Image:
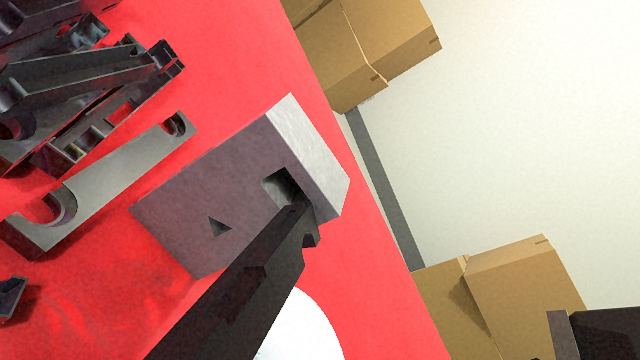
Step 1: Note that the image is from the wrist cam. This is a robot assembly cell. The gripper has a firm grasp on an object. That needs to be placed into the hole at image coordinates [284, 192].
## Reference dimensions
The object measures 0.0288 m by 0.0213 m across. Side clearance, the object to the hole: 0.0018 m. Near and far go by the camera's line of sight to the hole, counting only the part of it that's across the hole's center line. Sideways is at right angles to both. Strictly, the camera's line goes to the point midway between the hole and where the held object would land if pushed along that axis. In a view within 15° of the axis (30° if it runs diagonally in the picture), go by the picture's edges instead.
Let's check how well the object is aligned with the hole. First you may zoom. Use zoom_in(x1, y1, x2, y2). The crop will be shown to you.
zoom_in(120, 130, 350, 360)
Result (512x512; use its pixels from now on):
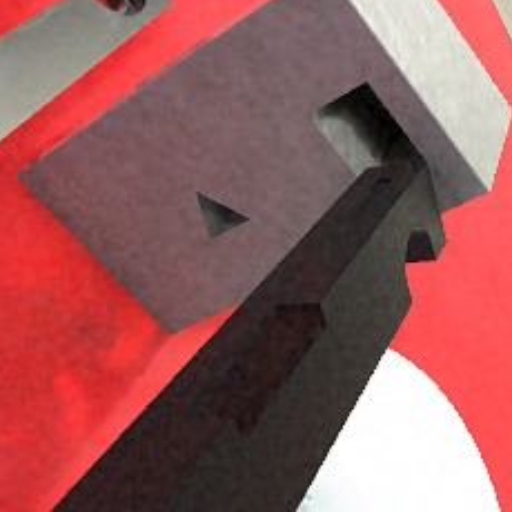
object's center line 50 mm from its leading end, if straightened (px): (359, 312)
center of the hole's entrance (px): (366, 138)
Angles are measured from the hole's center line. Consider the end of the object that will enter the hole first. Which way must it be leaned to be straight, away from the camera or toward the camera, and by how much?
Toward the camera, 5°
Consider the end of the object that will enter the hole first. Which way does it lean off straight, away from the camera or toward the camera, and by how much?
Away from the camera, 5°
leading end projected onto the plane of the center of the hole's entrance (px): (410, 196)
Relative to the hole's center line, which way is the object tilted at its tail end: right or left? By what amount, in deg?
left, 7°
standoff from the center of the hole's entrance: 4.8 mm
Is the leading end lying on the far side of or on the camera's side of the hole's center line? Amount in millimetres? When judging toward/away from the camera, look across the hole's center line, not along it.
far side, 13.0 mm
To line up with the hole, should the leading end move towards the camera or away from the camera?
towards
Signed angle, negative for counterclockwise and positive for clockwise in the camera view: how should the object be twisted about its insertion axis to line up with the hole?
-19°
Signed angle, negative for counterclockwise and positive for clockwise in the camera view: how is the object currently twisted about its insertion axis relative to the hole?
19°
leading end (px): (407, 204)
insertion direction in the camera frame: [0.21, -0.47, 0.86]
